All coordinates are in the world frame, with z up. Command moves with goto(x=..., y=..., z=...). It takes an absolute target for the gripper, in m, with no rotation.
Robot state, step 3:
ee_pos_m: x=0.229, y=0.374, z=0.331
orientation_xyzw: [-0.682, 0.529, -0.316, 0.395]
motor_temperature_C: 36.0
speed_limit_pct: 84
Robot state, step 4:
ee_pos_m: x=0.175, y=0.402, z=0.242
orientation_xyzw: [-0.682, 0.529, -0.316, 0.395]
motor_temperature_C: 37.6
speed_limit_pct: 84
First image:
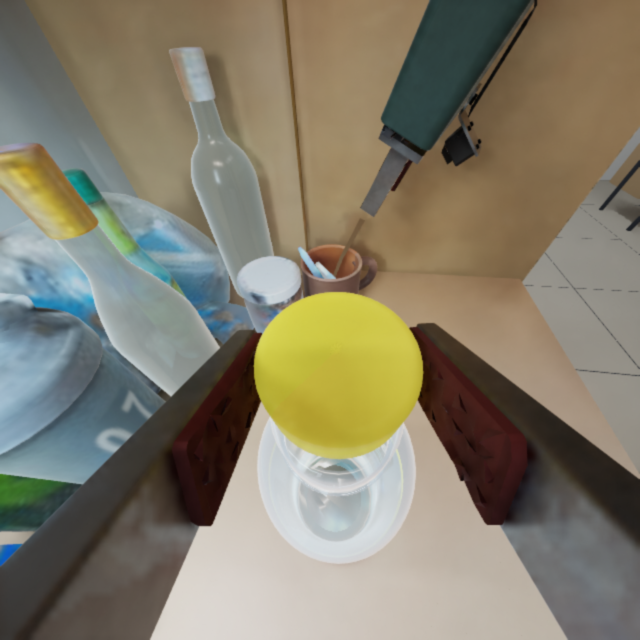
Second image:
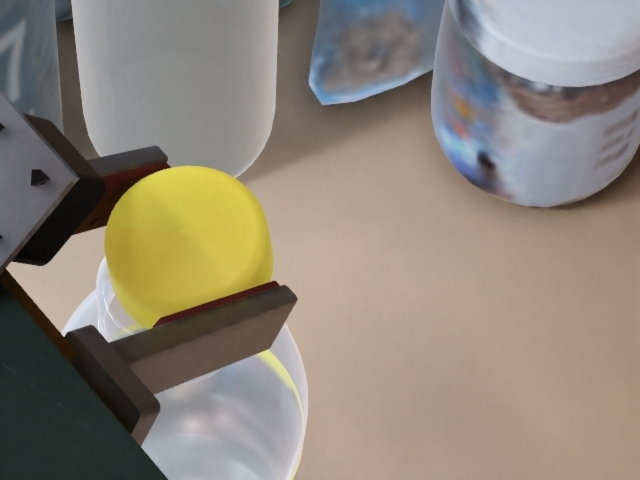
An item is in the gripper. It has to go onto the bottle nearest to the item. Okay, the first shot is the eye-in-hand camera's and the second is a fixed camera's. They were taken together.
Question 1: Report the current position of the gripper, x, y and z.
x=0.175, y=0.402, z=0.242
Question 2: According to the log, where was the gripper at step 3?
x=0.229, y=0.374, z=0.331
